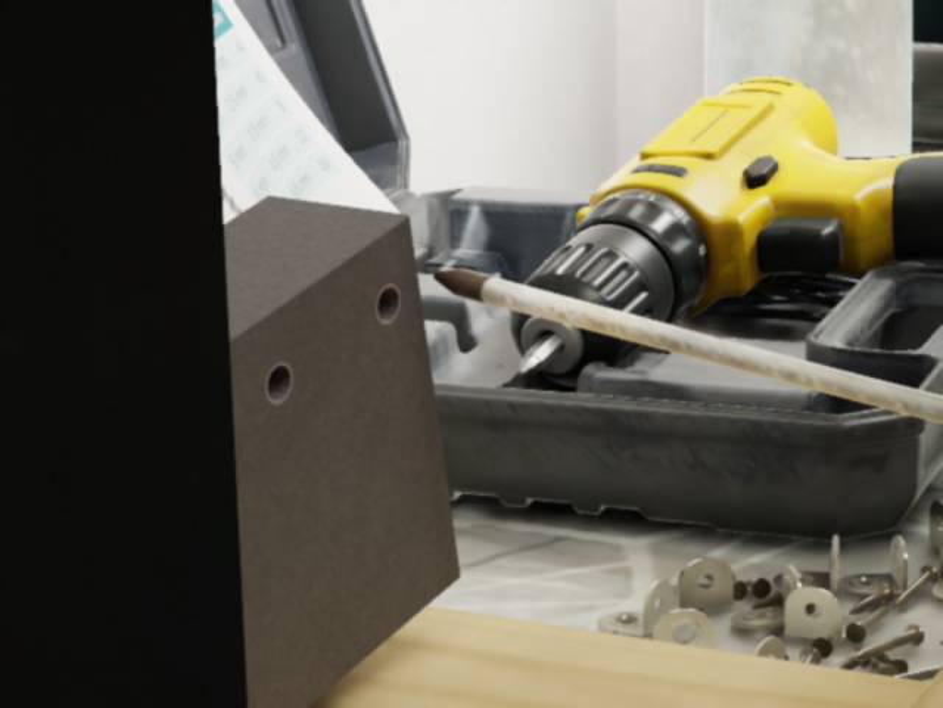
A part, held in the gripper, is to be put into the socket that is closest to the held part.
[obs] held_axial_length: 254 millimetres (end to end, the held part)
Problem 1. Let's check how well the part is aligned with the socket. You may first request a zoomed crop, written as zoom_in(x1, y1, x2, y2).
zoom_in(360, 170, 590, 400)
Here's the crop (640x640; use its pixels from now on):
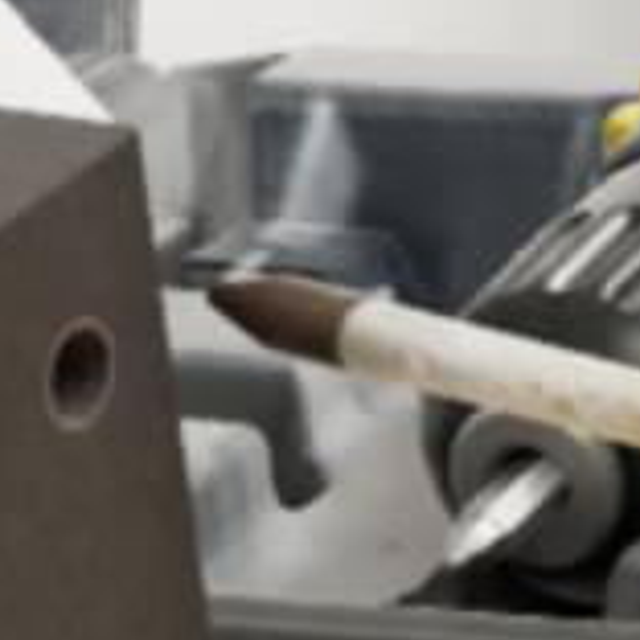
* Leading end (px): (211, 294)
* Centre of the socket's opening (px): (80, 373)
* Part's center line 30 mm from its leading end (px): (577, 384)
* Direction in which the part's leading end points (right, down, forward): [-0.80, -0.21, 0.56]
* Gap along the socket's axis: 4.7 mm
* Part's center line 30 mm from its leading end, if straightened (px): (590, 351)
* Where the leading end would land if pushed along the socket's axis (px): (154, 286)

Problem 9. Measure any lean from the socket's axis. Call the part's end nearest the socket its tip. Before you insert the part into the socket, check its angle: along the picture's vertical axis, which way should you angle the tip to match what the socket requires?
Down

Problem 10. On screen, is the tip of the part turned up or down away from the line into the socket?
up

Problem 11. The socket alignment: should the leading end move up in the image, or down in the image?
Down

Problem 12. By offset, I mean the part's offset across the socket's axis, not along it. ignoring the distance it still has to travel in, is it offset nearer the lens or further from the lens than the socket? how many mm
further from the lens, 7.3 mm
